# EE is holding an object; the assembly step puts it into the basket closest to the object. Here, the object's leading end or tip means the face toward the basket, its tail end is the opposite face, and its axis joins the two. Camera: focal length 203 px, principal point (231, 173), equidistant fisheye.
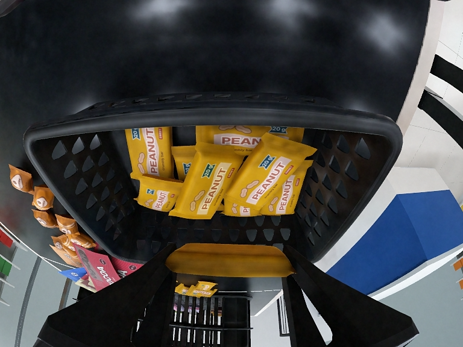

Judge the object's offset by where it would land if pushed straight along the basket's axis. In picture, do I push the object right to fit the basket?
No
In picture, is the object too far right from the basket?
Yes
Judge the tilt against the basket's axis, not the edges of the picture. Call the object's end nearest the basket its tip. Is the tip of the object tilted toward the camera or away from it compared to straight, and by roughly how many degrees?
Toward the camera, 35°
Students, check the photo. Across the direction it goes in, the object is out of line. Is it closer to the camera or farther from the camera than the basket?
Closer
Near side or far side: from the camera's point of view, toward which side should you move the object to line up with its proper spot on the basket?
Far side
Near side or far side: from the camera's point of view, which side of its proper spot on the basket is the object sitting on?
Near side
